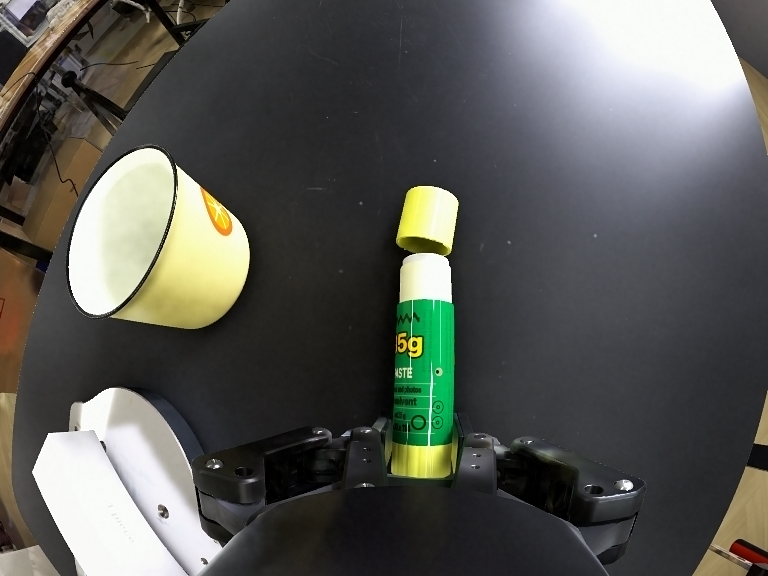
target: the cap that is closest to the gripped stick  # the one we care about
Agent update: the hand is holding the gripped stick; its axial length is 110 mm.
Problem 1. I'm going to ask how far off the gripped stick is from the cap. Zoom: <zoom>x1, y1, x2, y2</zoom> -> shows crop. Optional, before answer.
<zoom>290, 190, 570, 470</zoom>
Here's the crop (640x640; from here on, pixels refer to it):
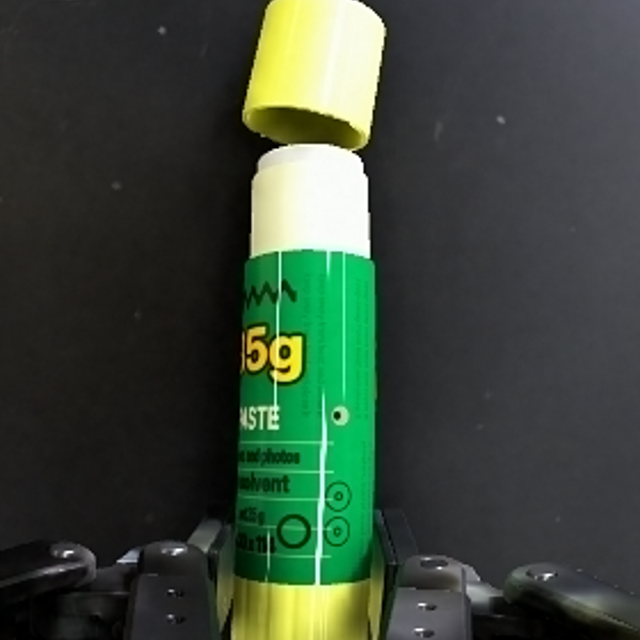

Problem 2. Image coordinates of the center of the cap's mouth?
(304, 130)

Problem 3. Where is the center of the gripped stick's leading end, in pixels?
(309, 163)

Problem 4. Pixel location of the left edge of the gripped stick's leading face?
(257, 161)

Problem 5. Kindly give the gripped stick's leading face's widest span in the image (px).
104 px

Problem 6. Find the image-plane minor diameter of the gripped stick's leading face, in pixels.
39 px

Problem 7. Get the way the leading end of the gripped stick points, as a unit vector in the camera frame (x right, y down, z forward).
[0.04, -0.95, 0.30]

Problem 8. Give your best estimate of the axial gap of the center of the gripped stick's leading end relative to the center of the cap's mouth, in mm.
6.7 mm

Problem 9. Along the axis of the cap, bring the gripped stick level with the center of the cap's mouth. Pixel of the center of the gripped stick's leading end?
(315, 136)

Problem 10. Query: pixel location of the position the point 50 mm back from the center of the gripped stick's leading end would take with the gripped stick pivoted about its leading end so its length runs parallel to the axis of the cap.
(267, 372)

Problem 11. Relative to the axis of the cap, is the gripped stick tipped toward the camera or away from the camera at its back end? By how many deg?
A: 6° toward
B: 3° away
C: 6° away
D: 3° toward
A

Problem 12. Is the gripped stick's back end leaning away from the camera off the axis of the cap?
No

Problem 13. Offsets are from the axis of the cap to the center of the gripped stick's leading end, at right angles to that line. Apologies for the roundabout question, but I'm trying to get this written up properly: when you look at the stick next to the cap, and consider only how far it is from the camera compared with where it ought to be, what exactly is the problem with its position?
It's too far from the camera

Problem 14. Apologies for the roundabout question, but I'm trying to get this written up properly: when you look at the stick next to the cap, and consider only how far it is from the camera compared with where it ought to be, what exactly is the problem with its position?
It's too far from the camera

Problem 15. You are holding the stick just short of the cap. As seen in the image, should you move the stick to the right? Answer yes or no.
No

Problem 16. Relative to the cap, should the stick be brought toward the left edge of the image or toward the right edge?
It should be brought toward the left edge.

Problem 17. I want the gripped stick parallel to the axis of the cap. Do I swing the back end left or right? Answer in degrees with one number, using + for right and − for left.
-10

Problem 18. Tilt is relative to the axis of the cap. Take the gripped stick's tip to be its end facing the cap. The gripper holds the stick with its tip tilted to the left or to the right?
The tip is tilted to the left.
